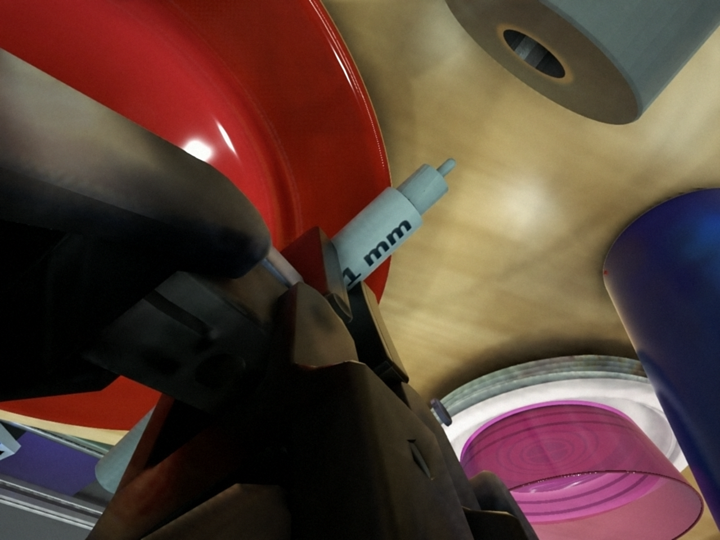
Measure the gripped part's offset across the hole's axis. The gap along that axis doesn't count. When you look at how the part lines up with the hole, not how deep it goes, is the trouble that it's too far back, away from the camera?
Yes
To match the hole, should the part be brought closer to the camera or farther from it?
Closer
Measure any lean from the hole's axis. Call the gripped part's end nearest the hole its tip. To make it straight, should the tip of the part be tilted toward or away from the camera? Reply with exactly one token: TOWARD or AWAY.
TOWARD
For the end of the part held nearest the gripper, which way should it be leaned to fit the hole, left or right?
right
